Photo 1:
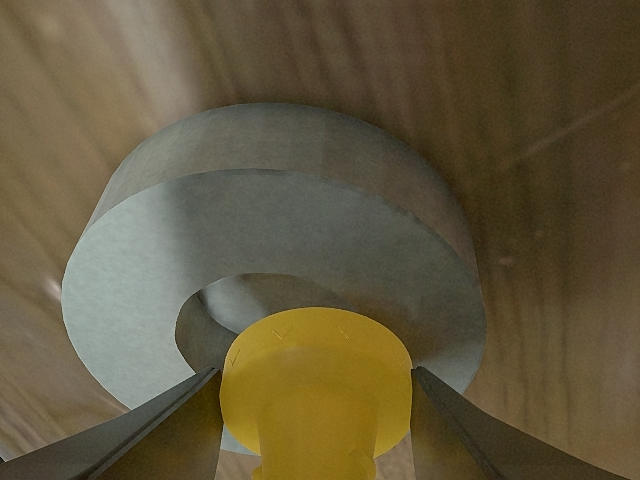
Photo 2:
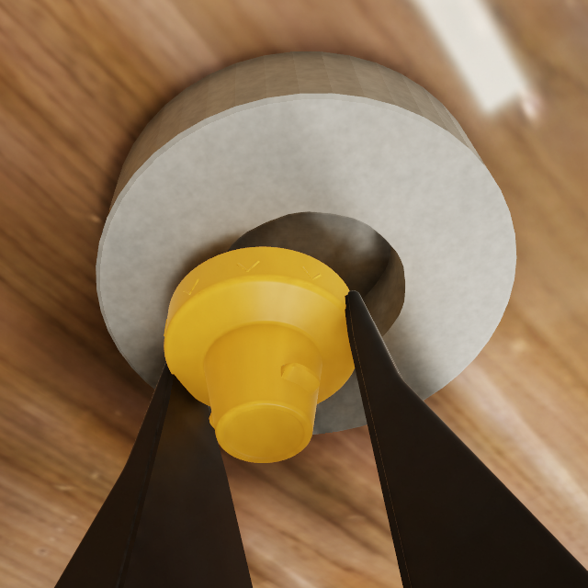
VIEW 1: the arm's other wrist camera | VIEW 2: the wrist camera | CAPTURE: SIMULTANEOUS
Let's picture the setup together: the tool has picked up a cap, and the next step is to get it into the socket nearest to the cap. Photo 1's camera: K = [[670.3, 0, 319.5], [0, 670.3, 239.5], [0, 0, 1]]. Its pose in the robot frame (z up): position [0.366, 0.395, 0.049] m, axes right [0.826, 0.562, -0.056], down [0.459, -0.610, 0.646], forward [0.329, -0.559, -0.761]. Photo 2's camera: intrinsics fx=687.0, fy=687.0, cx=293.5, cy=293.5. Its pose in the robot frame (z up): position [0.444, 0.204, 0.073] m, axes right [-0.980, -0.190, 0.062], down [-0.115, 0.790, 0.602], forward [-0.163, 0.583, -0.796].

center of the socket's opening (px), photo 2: (309, 296)

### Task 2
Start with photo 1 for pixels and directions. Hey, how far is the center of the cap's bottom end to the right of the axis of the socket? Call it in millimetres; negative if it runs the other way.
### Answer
10.6

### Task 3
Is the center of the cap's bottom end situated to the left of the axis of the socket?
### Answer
no

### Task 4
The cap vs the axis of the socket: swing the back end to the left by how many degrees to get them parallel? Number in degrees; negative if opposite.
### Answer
2
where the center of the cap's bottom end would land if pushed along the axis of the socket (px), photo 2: (261, 305)

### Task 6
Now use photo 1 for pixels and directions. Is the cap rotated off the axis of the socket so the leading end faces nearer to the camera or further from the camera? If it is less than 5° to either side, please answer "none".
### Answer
none

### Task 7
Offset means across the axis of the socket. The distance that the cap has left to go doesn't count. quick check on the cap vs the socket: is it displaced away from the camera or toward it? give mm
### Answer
away from the camera, 1.5 mm

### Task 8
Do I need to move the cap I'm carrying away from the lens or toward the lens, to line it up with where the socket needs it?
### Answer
I need to move it toward the lens.
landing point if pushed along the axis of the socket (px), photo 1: (319, 353)
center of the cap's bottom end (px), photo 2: (262, 321)
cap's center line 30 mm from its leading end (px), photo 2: (264, 432)
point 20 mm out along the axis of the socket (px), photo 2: (316, 357)
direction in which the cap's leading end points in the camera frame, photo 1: [0.02, -0.61, 0.79]
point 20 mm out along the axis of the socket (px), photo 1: (261, 421)
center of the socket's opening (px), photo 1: (272, 344)
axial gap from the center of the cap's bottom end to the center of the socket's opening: 5.9 mm
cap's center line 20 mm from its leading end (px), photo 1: (316, 455)
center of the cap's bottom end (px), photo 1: (318, 374)

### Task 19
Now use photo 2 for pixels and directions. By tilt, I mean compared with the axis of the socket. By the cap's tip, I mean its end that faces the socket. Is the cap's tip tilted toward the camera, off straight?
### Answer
Yes.

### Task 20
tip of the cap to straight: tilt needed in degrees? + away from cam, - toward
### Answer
+3°
